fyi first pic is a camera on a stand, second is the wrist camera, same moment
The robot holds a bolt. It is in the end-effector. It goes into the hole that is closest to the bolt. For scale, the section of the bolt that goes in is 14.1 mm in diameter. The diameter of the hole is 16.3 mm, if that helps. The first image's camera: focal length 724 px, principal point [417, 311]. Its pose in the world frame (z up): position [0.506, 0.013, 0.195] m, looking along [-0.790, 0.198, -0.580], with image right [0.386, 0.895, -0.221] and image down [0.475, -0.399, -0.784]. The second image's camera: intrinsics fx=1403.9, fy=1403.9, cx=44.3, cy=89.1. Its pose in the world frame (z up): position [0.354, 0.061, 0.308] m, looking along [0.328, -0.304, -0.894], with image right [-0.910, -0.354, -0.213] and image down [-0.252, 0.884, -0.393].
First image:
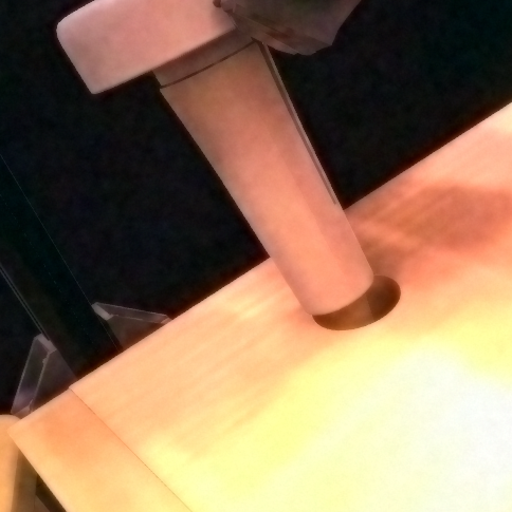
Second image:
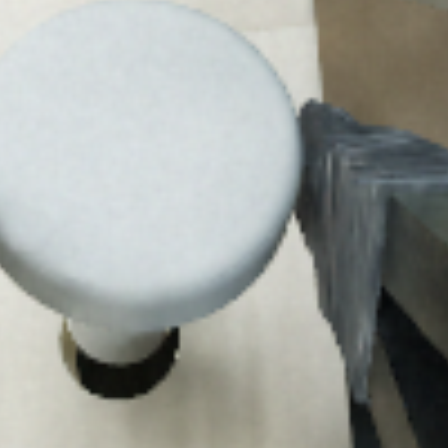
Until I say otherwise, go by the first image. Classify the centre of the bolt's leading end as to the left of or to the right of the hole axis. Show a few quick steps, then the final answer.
Bottom at [339, 292], hole at [356, 301]
Gap along the axis ≈ 3.3 mm
Pushed straight in, it lands at [344, 307]
Its miss has a component of 12.9 px to the left
Scale that way ≈ 5.61 px/mm
Offset = 12.9 / 5.61 = 2.3 mm
=> Left
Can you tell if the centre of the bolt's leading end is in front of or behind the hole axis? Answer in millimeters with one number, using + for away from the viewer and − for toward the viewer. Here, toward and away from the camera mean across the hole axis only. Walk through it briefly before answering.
The first image: bottom at [339, 292], hole at [356, 301]
The second image: bottom at [118, 315], hole at [119, 339]
Let g be the gap along the axis, d the offset away from the first image's camera, and s the offset to the right in the first image
s ≈ -2.3 mm
In the first image it looks 2.4 mm out along the axis: 0.84 g + 0.55 d + 0.01 s = 2.4
In the second image it looks 2.6 mm out along the axis: 0.28 g - 0.85 d - 0.44 s = 2.6
Solving: g = 3.4 mm, d = -0.8 mm
=> -0.8
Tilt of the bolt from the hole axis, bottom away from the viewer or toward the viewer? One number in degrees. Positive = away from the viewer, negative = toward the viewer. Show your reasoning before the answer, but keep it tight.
If it were straight, the bolt would be seen about 58° from end-on
It's seen about 66° from end-on
Its tail end leans 66 - 58 = 8° away from the viewer, so its bottom points toward the viewer
=> -8
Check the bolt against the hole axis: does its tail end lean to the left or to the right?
Left
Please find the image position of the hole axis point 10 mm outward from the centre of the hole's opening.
[340, 254]
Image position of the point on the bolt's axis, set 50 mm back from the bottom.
[183, 12]
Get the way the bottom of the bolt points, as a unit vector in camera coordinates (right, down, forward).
[0.40, 0.79, 0.47]
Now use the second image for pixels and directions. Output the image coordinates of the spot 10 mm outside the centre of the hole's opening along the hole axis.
[106, 320]
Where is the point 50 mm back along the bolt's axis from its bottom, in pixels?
[133, 159]
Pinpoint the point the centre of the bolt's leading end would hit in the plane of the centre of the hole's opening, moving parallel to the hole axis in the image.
[122, 321]
